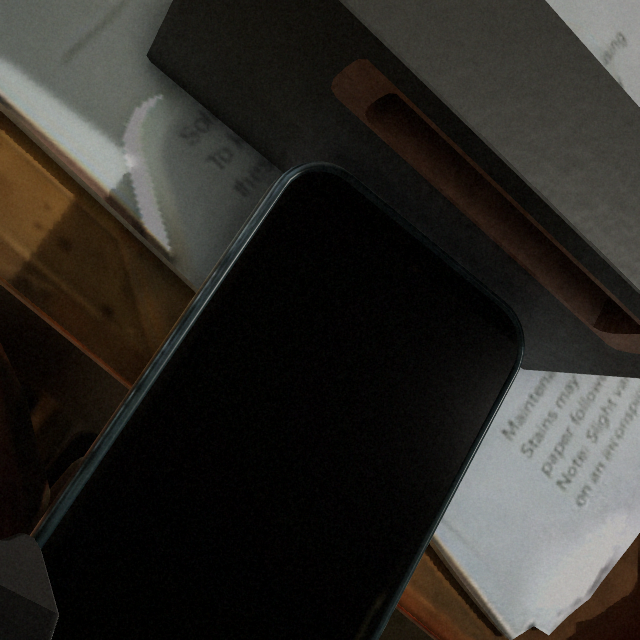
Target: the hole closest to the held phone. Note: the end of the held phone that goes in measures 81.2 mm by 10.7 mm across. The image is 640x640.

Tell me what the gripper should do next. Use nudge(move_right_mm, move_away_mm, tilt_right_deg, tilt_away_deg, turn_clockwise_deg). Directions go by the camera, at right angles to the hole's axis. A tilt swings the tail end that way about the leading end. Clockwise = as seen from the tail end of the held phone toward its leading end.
nudge(16.4, -21.1, 0, 0, 3)
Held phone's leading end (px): [424, 241]
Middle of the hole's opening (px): [510, 228]
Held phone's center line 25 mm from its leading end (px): [376, 321]
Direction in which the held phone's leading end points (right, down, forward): [0.51, -0.82, 0.24]
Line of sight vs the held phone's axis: 66 degrees
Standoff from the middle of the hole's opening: 3 mm
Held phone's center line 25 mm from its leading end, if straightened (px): [376, 321]
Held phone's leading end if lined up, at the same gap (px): [504, 239]
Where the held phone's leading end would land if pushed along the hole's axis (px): [430, 231]
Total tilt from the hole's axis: 0 degrees
